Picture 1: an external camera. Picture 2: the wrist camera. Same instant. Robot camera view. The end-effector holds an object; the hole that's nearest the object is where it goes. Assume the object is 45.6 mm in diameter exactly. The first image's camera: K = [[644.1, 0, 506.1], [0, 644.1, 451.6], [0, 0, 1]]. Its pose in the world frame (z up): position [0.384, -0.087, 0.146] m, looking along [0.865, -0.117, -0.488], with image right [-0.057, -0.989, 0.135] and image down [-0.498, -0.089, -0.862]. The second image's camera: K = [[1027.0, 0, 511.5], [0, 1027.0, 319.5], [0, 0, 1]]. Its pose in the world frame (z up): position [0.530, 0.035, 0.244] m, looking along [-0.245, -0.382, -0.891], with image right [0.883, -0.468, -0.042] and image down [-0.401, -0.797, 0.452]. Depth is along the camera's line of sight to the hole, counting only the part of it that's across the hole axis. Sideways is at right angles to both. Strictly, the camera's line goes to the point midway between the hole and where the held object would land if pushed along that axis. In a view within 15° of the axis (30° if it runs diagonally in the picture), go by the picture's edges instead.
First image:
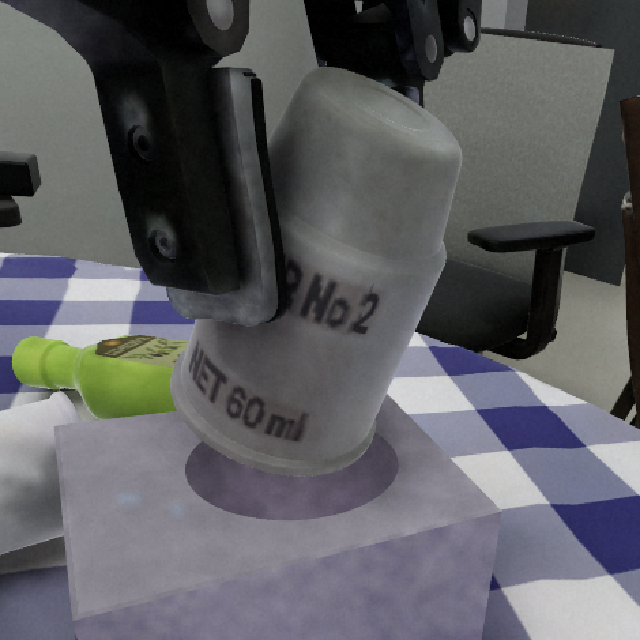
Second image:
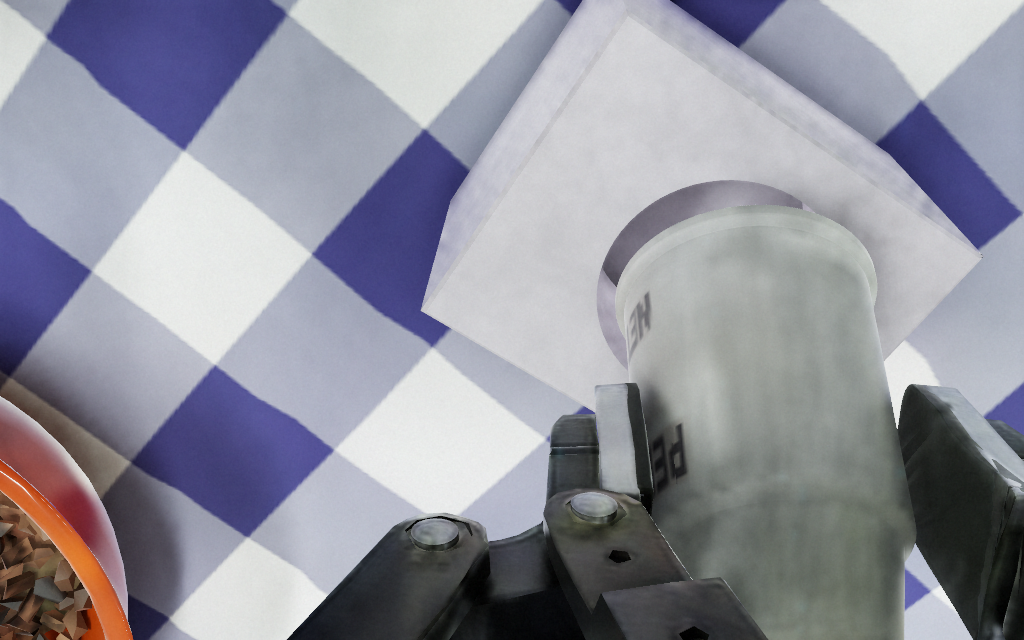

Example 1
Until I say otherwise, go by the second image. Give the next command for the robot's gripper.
Tilt the object's back end 9 degrees right and 21 degrees toward the camera, pivoting on its leading end. Move the object 0.40 cm left and 0.52 cm away from the camera. Then push it straight in.
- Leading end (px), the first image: (279, 402)
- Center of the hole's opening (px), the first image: (296, 460)
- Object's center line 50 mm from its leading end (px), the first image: (351, 212)
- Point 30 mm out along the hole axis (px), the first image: (293, 341)
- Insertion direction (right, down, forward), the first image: [-0.14, 0.86, 0.49]
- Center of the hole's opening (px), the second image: (719, 297)
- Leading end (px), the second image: (742, 296)
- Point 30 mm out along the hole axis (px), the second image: (744, 374)
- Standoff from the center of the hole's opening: 1.26 cm
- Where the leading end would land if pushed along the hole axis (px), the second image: (732, 267)
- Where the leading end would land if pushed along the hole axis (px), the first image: (281, 449)

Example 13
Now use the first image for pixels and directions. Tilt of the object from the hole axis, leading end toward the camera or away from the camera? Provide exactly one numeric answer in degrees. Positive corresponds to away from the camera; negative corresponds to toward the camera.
16

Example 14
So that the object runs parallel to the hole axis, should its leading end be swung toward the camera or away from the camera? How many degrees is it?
Toward, 16 degrees
